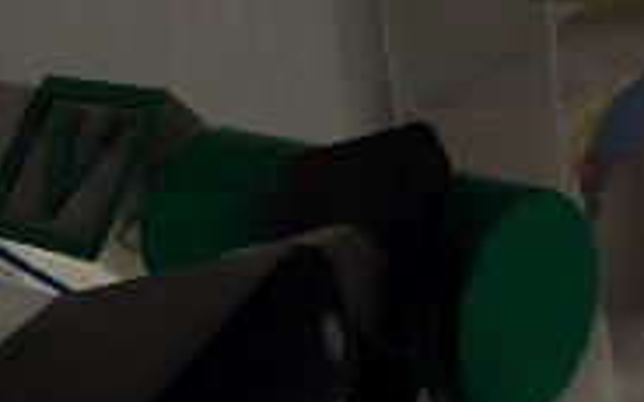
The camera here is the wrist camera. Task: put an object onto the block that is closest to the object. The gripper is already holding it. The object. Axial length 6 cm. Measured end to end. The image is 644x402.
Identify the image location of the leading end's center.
(211, 216)
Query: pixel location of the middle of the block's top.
(186, 212)
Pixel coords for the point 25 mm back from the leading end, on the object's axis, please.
(323, 251)
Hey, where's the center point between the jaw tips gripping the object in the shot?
(411, 237)
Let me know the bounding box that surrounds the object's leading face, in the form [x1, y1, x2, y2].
[137, 126, 277, 307]
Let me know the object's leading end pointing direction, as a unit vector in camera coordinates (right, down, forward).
[-0.64, -0.04, 0.76]
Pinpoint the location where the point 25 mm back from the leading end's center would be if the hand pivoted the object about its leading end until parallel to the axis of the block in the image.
(343, 244)
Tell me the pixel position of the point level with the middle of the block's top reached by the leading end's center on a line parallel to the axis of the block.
(173, 208)
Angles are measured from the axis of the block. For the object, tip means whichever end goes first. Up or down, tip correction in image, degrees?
Down 3°
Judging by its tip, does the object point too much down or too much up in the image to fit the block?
up
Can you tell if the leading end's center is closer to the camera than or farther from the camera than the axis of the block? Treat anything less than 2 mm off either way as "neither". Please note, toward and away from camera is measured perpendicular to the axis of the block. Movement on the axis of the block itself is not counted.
closer
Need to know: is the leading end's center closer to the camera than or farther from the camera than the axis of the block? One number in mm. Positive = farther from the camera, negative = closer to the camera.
-3.6
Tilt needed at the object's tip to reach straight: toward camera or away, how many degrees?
Toward, 10°
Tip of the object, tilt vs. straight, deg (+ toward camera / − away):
-10°
